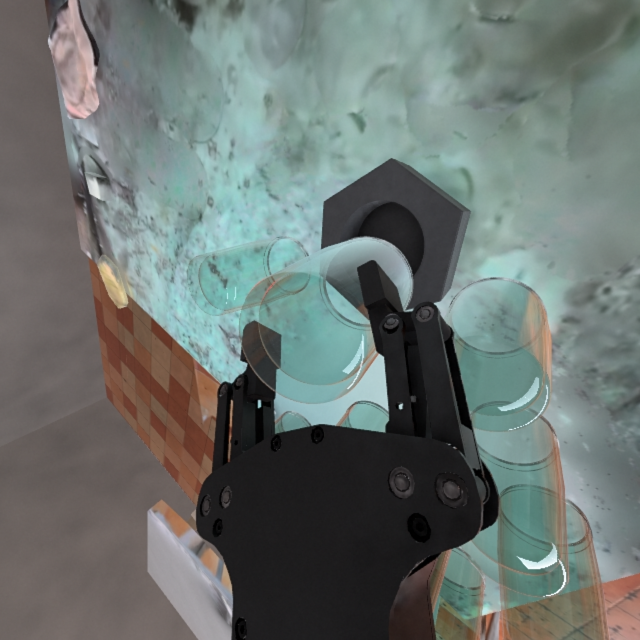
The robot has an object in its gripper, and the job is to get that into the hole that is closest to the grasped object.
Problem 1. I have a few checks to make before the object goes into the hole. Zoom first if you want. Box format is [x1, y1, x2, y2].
[210, 120, 510, 420]
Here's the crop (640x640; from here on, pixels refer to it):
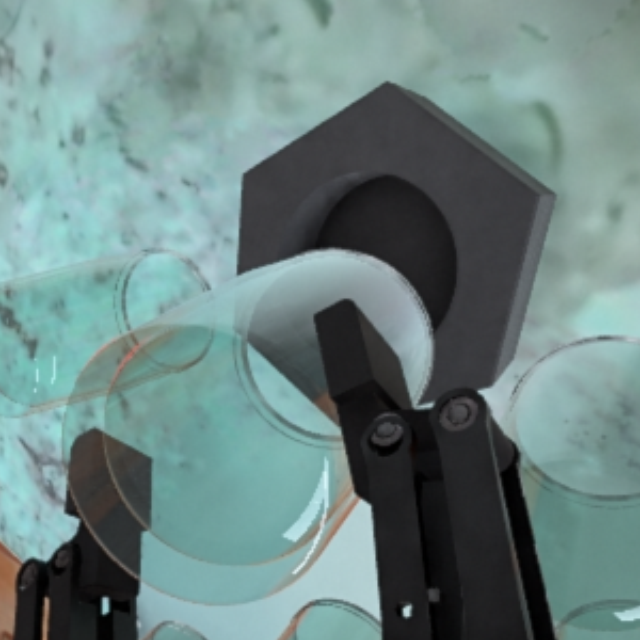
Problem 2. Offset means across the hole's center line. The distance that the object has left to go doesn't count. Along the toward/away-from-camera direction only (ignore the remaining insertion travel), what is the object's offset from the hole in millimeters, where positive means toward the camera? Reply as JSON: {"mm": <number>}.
{"mm": -8}
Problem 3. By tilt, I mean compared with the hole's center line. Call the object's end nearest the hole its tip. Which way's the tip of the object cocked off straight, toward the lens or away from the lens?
Away
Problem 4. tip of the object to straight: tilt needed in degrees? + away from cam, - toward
-11°
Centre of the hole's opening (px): [359, 274]
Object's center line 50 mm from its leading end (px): [287, 388]
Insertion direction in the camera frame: [0.54, -0.31, 0.78]
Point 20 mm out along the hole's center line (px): [336, 281]
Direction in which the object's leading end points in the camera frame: [0.37, -0.31, 0.87]
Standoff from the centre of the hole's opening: 25 mm
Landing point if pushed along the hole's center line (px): [360, 335]
